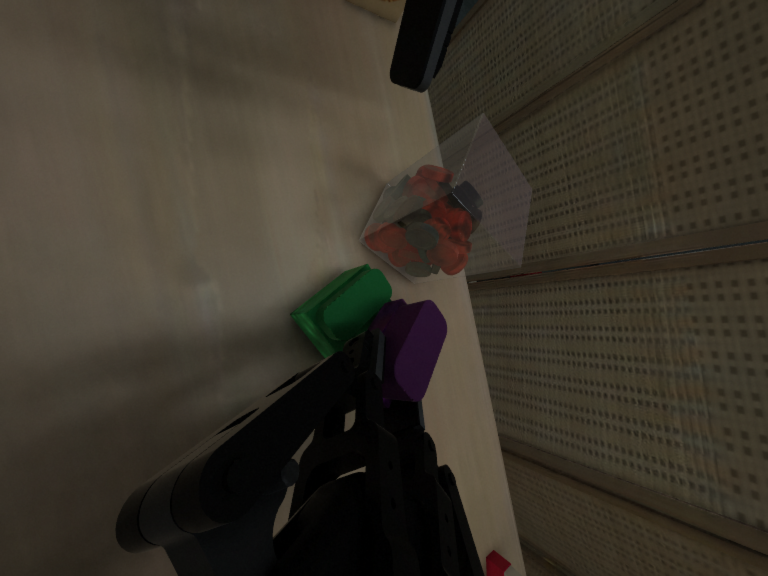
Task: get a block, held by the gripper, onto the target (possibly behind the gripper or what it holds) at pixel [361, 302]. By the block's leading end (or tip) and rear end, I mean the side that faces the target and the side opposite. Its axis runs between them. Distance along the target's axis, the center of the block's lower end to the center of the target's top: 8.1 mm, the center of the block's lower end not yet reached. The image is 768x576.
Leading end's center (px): (377, 349)
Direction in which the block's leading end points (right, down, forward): [-0.71, 0.23, 0.67]
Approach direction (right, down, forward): [-0.59, 0.10, 0.80]
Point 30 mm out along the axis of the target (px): (387, 299)
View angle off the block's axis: 44°
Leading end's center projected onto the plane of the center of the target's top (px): (370, 348)
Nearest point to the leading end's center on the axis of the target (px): (367, 301)
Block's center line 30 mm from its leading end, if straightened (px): (407, 354)
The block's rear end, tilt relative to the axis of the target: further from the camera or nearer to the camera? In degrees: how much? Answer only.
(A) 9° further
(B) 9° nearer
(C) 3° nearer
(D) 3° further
A
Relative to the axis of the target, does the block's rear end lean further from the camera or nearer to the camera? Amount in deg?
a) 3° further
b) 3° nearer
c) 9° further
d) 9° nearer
c
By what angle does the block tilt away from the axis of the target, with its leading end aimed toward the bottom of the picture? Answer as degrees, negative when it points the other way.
+8
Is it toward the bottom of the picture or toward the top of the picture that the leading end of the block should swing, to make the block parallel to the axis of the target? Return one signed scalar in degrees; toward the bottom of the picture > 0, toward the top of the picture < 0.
-8
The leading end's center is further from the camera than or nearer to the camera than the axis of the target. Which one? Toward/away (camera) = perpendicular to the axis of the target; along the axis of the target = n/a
Further
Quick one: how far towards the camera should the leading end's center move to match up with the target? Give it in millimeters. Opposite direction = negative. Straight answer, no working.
+9.5
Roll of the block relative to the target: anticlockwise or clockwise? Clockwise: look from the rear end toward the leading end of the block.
Anticlockwise
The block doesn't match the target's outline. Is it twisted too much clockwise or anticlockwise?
anticlockwise
